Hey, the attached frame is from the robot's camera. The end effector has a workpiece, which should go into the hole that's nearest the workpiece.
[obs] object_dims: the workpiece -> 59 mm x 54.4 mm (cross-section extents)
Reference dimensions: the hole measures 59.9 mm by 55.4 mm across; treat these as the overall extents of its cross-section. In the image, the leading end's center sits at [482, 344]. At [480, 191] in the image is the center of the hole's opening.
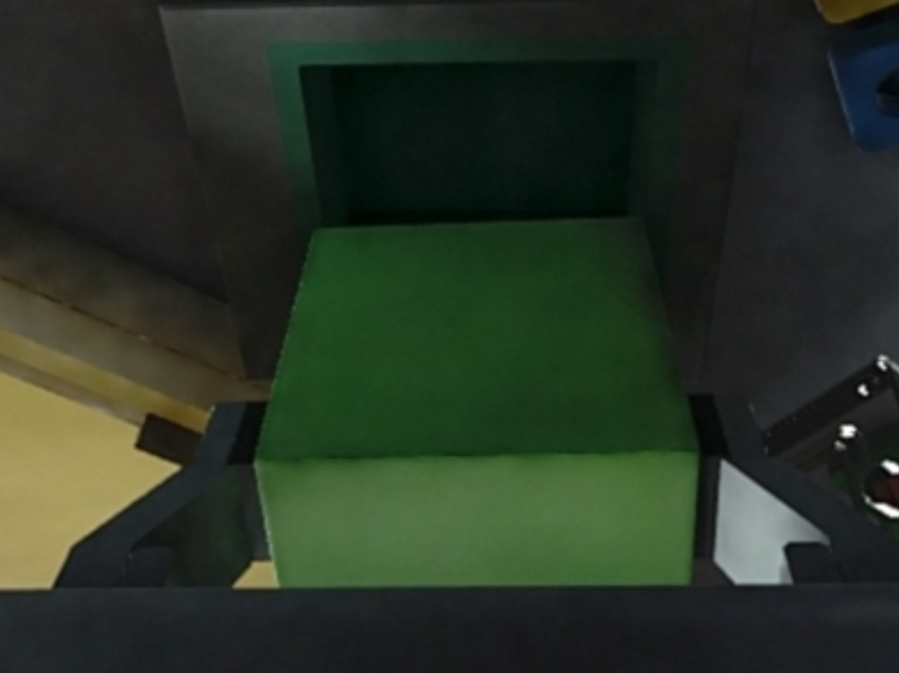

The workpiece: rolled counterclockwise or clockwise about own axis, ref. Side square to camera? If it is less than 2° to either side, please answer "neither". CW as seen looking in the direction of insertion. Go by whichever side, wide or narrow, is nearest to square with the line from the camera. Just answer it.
Counterclockwise
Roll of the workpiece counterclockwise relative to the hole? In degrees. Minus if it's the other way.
1
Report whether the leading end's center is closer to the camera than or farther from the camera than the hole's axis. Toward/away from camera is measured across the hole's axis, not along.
Farther
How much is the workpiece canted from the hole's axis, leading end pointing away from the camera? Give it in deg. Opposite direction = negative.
11
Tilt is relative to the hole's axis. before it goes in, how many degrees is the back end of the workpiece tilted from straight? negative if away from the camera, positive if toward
+11°
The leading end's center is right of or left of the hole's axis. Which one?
Right
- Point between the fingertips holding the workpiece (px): [479, 426]
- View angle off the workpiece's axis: 36°
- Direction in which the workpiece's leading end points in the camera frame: [0.04, -0.48, 0.88]
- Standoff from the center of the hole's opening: 10.6 mm
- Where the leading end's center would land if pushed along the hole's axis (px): [483, 304]
